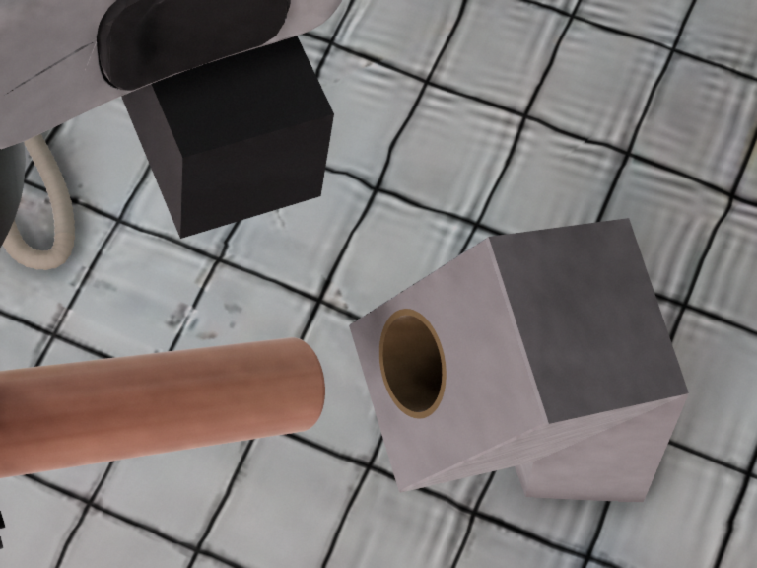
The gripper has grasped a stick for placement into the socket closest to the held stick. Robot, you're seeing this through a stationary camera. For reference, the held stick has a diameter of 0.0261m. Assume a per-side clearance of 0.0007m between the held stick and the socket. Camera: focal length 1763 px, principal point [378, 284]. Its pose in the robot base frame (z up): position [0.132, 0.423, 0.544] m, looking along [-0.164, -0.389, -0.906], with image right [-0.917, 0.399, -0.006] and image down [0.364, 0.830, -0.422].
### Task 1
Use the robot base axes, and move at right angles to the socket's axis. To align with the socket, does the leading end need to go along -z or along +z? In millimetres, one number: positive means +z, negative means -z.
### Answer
9
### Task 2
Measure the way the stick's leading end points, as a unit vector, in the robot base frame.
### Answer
[-0.85, 0.02, -0.52]
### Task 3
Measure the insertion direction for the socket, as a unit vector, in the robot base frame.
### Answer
[-0.88, 0.00, -0.48]
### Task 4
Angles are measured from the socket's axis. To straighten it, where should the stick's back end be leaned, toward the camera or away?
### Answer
It should be leaned away from the camera.
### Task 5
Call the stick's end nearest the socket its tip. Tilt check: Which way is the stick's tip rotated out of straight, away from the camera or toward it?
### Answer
The tip is rotated 2° away from the camera.
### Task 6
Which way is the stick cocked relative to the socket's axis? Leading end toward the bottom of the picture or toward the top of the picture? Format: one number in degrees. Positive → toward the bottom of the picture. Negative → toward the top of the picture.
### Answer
2
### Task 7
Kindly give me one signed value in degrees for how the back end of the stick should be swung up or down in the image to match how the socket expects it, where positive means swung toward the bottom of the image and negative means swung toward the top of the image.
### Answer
+2°
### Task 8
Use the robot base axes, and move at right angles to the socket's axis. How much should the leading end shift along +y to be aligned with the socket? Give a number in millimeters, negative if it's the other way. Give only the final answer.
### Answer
5
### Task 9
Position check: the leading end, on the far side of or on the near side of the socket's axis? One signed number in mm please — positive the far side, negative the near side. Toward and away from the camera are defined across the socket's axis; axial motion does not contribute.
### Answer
11
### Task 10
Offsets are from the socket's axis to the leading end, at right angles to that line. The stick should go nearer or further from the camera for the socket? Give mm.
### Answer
Nearer, 11 mm.
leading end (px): [300, 383]
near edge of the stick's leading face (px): [326, 379]
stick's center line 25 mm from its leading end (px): [223, 394]
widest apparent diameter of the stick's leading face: 94 px
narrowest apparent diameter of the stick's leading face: 53 px
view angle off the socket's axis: 54°
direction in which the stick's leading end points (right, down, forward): [0.79, -0.08, 0.60]
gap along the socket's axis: 31 mm
